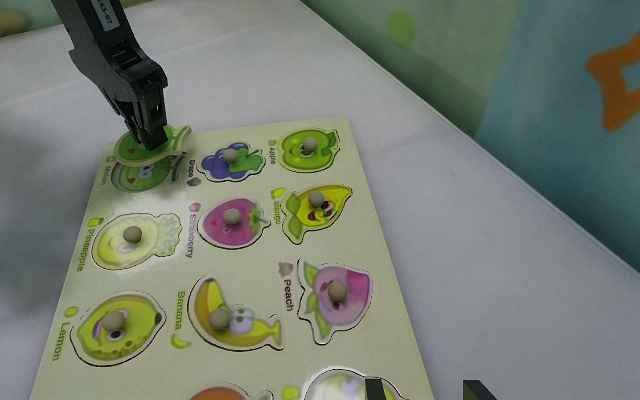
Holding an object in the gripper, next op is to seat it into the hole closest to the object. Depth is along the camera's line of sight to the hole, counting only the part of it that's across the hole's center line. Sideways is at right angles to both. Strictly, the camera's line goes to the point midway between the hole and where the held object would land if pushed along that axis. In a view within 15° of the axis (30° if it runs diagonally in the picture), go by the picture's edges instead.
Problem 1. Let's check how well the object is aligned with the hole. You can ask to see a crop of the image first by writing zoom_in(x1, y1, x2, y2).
zoom_in(60, 60, 240, 240)
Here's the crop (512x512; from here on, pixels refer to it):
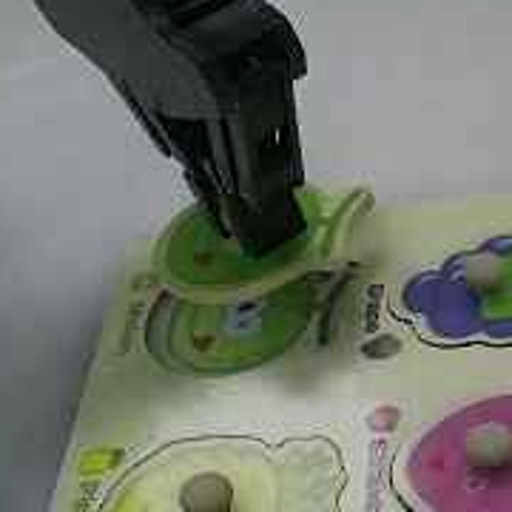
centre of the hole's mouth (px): (256, 305)
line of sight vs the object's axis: 58°
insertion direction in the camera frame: [0.02, 0.65, 0.76]
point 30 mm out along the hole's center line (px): (219, 230)
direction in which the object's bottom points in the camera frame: [0.08, 0.70, 0.71]
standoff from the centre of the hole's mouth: 19.9 mm
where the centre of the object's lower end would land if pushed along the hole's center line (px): (292, 287)
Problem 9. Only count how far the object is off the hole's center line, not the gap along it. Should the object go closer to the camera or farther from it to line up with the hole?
Closer
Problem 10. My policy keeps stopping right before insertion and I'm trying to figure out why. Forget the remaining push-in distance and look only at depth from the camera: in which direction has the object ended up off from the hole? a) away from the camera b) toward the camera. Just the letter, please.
a
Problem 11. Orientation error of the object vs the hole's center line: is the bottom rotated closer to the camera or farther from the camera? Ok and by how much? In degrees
5° closer
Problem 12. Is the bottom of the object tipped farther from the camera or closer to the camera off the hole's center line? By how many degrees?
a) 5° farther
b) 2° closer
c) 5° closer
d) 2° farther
c
